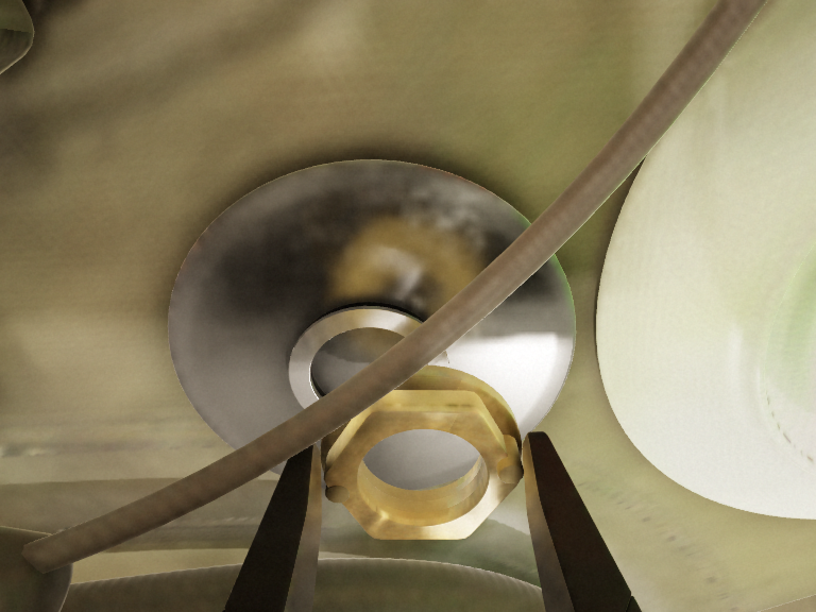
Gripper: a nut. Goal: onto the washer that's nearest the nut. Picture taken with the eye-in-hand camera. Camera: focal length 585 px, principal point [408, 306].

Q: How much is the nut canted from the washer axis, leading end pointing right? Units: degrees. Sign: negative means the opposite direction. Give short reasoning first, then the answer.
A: Leading end at [420, 445]
10 mm back along its center line: [422, 477]
If it were straight, that would be at [423, 479]
The difference has a component of 0.8 px left
At about 4.56 px/mm, that's 0.8 / 4.56 = 0.2 mm
Its back end leans asin(0.2 / 10) = 1° that way, so its leading end points right
Answer: 1
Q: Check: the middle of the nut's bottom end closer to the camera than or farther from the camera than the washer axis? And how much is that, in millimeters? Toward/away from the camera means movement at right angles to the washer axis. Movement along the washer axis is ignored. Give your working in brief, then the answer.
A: Leading end at [420, 445], washer at [369, 377]
Gap along the axis ≈ 29.4 mm
Pushed straight on, it lands at [415, 367]
Its miss has a component of 8.9 px closer to the camera
Scale that way ≈ 2.84 px/mm
Offset = 8.9 / 2.84 = 3.1 mm
Answer: closer, 3.1 mm
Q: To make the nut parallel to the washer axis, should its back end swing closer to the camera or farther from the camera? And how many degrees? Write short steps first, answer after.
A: Leading end at [420, 445]
10 mm back along its center line: [422, 477]
If it were straight, that would be at [423, 479]
The difference has a component of 1.9 px closer to the camera
At about 3.15 px/mm, that's 1.9 / 3.15 = 0.6 mm
Its back end leans asin(0.6 / 10) = 3° that way, so its leading end points farther from the camera
Answer: farther, 3 degrees
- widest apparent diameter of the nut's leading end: 197 px
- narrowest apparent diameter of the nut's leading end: 150 px
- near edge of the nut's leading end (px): [421, 363]
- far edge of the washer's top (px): [372, 436]
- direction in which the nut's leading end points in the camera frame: [-0.02, -0.48, 0.88]
